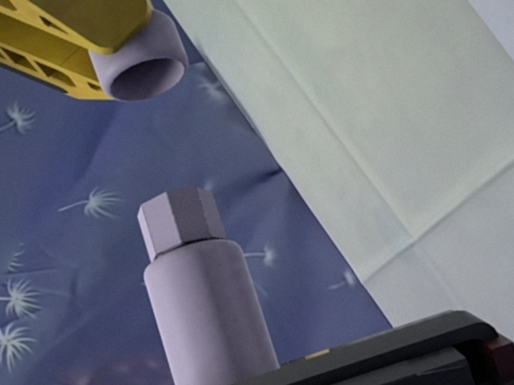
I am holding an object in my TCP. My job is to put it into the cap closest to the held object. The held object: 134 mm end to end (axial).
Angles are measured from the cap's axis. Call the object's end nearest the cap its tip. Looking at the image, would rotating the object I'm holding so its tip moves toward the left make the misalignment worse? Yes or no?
No
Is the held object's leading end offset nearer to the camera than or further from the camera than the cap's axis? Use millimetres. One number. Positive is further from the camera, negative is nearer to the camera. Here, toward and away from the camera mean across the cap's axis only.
-11.8
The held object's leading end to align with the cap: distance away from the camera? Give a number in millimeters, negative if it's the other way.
11.8
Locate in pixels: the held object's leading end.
[174, 203]
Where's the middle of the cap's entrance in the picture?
[147, 79]
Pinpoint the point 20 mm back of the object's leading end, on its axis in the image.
[201, 290]
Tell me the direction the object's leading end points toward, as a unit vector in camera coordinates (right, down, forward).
[-0.30, -0.93, 0.19]
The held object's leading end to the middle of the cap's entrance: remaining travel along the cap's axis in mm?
35.0 mm
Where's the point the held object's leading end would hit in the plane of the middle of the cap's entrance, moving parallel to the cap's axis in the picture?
[121, 62]
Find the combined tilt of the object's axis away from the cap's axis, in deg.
4
